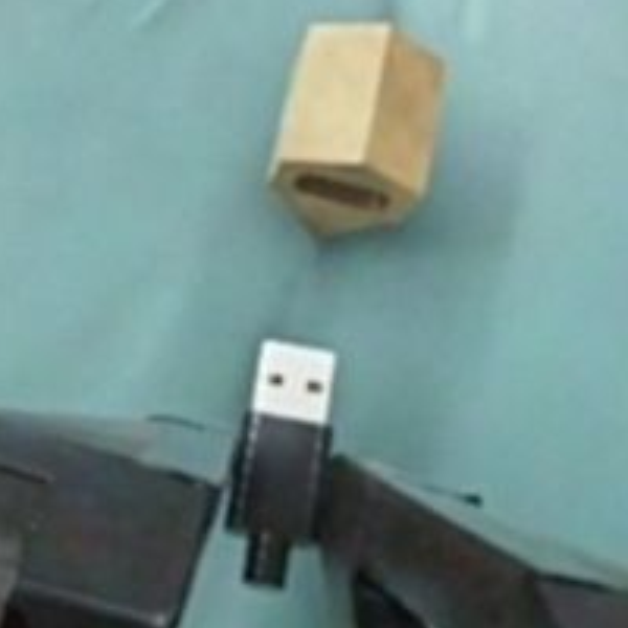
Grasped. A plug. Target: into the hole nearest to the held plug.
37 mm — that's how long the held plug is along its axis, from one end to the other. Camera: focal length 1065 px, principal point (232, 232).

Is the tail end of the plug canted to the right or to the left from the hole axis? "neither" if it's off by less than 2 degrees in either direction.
Right
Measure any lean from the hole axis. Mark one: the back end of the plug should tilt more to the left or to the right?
left
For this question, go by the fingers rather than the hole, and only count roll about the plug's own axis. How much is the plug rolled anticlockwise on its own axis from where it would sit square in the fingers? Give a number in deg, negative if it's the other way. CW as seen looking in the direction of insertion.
4
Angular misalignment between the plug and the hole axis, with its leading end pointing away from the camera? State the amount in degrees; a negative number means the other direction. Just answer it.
9
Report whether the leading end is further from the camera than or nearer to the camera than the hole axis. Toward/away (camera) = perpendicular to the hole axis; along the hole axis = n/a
Nearer
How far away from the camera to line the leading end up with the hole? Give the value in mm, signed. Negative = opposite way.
5.6
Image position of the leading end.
(298, 353)
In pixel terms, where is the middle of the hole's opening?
(341, 193)
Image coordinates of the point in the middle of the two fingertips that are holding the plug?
(283, 465)
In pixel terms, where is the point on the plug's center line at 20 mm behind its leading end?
(280, 473)
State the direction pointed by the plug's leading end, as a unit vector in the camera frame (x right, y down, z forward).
[0.17, -0.86, 0.48]
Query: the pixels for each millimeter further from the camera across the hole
2.2
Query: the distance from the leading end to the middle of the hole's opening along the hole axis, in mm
31.2 mm
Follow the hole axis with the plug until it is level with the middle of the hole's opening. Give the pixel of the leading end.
(335, 179)
